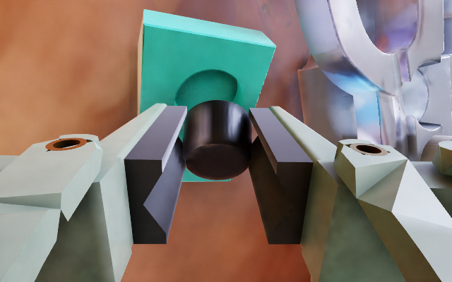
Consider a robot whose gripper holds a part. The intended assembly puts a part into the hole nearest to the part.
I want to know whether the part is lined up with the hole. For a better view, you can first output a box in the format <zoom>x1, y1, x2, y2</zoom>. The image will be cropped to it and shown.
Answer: <zoom>120, 30, 270, 180</zoom>
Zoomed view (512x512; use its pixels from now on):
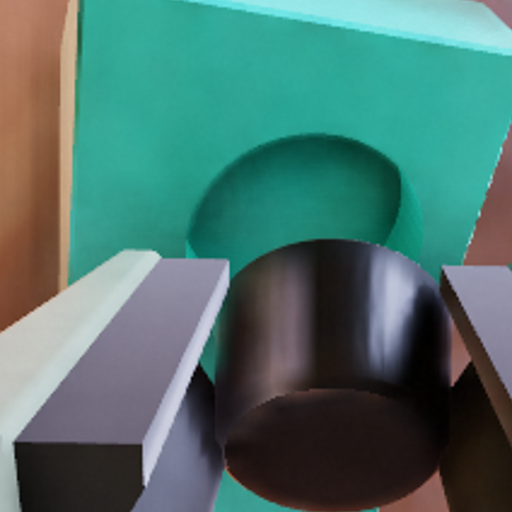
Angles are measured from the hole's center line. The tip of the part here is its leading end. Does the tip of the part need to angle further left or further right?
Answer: Further left
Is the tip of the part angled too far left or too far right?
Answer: Too far right
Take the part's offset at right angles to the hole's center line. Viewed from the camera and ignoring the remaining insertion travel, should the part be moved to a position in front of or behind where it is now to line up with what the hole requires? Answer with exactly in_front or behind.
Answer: in_front
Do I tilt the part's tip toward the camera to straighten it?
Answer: No.
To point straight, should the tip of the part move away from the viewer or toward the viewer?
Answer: away
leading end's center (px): [333, 326]
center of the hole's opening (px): [307, 246]
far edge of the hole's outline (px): [337, 335]
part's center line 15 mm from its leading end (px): [332, 423]
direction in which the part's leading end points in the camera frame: [-0.02, -0.76, 0.65]
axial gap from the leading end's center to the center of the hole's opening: 15.6 mm
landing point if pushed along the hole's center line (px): [311, 259]
